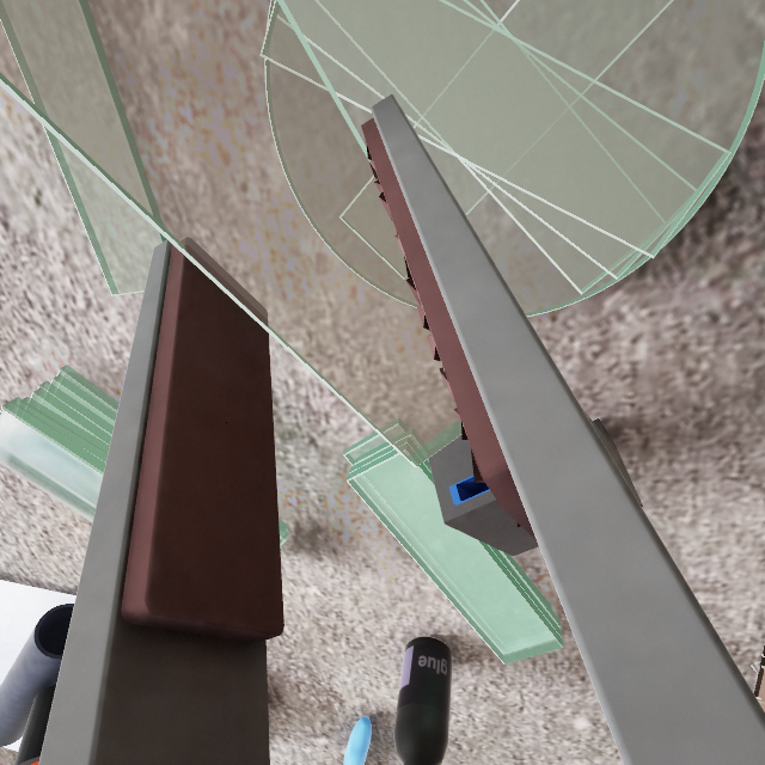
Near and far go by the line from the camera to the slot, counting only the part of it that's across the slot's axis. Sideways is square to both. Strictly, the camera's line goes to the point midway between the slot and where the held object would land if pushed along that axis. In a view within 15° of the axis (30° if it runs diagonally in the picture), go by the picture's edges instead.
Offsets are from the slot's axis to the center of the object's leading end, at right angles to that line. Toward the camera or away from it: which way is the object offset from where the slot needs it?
Away
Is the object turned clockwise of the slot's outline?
No.
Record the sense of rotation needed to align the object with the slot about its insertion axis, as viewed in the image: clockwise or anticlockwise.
clockwise
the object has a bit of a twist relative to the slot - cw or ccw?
ccw
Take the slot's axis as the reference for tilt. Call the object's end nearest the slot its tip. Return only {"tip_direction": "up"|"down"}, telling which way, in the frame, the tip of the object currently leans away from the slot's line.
{"tip_direction": "down"}
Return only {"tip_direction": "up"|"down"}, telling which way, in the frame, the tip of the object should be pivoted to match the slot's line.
{"tip_direction": "up"}
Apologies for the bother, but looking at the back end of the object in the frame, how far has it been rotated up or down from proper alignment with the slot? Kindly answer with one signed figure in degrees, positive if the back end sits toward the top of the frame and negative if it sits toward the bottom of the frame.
+7.9°
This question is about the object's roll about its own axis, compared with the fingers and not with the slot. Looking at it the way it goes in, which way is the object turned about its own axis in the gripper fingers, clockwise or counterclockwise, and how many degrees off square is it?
15.1° counterclockwise
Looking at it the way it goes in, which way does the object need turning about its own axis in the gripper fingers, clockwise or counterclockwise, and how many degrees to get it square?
15.1° clockwise
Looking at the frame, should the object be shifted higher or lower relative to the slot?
Lower
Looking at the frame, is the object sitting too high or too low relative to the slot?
Too high
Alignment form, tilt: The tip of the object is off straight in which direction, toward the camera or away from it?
The tip is off straight by 5.3° away from the camera.
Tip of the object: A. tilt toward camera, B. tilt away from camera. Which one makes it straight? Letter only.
A
